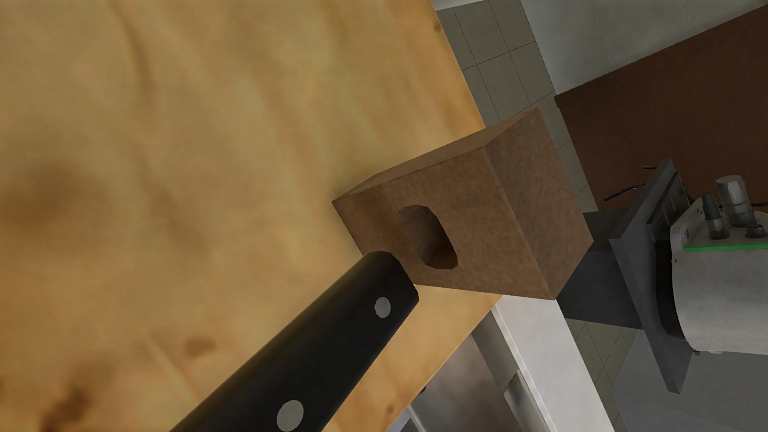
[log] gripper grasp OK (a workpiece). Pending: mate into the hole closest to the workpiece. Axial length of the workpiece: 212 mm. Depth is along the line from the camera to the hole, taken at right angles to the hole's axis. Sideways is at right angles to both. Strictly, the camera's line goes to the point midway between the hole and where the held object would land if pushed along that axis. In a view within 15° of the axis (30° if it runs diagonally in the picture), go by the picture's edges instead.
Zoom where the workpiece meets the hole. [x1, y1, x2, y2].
[180, 52, 560, 432]
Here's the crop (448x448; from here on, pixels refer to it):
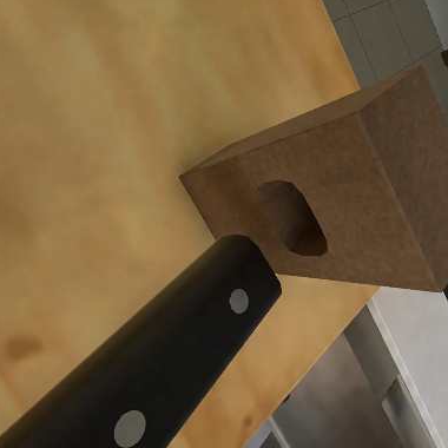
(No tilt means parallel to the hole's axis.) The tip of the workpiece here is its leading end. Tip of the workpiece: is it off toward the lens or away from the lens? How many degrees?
Away from the lens, 12°
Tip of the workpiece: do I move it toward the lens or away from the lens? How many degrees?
Toward the lens, 12°
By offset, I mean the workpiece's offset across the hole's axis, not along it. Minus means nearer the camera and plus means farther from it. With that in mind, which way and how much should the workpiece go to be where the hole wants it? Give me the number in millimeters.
-16.7 mm
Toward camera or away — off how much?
16.7 mm away from the camera.
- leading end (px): [248, 266]
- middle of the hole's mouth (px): [291, 219]
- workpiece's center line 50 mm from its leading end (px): [137, 390]
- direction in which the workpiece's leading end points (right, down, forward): [0.55, -0.47, 0.69]
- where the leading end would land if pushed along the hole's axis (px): [275, 242]
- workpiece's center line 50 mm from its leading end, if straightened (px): [119, 379]
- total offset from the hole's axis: 0.0168 m
